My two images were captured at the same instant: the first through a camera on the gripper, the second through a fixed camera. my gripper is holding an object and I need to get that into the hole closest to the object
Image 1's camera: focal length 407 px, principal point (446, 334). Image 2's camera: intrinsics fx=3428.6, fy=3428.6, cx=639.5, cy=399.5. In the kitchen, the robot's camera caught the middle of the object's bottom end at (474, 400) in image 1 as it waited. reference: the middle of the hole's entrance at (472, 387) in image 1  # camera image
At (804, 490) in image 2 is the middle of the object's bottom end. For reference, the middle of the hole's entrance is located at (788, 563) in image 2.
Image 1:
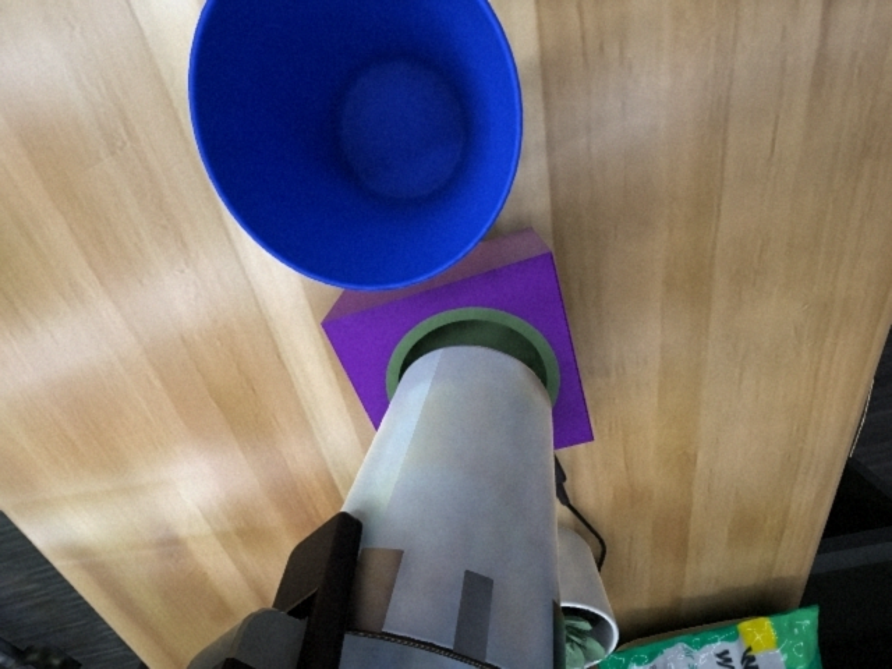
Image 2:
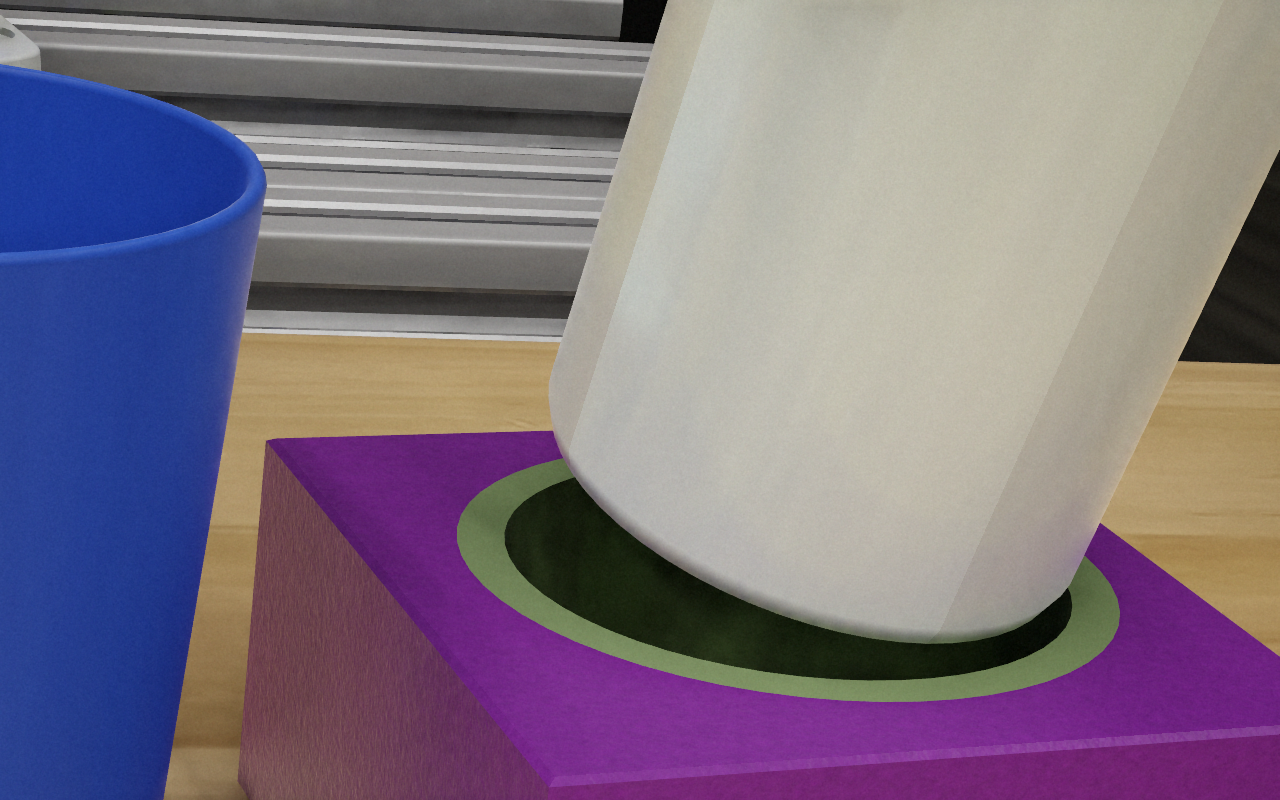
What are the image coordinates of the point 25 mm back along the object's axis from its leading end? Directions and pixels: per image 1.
(464, 447)

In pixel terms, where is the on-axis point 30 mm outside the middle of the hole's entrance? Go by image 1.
(475, 430)

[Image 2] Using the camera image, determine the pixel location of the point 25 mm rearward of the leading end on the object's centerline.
(876, 309)

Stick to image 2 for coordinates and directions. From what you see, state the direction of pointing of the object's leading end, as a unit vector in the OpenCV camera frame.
[-0.30, 0.84, 0.46]

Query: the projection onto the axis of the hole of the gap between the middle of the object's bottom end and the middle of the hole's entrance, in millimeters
9

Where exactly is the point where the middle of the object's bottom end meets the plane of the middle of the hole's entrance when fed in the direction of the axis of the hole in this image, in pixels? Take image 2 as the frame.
(794, 562)

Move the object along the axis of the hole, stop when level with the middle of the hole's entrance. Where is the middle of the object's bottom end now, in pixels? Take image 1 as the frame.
(473, 388)

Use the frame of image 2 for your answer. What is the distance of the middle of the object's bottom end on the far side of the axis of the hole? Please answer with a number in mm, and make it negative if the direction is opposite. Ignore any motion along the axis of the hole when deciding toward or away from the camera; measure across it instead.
1

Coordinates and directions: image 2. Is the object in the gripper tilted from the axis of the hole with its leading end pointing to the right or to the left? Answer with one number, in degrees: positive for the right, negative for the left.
-12.1

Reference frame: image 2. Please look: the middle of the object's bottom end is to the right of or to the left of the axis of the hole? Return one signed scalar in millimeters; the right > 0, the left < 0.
1

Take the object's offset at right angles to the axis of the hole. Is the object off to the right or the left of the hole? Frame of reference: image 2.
It's off to the right.

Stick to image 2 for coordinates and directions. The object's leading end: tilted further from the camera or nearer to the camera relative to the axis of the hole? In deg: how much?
8.8° further
